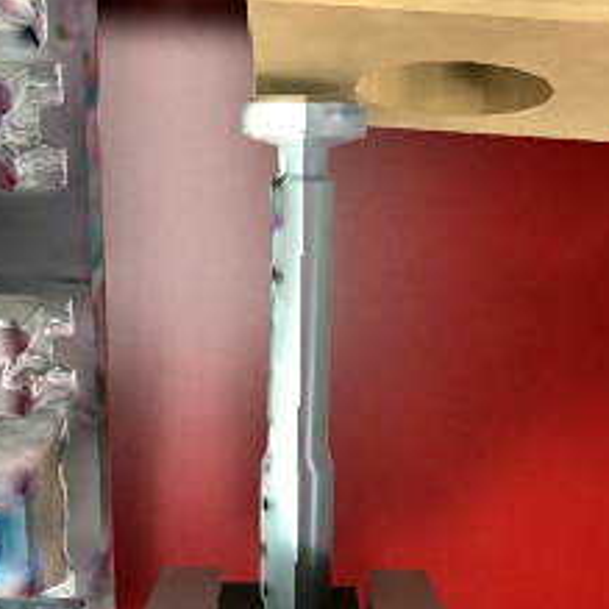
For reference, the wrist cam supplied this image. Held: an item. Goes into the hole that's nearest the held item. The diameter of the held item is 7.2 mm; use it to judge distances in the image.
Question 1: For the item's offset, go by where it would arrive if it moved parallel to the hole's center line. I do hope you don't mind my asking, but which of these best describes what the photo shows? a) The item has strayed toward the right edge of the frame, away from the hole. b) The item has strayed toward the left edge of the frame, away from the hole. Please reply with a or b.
b
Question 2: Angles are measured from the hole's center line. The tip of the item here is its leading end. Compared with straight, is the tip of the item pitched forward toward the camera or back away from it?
The tip is pitched forward toward the camera.
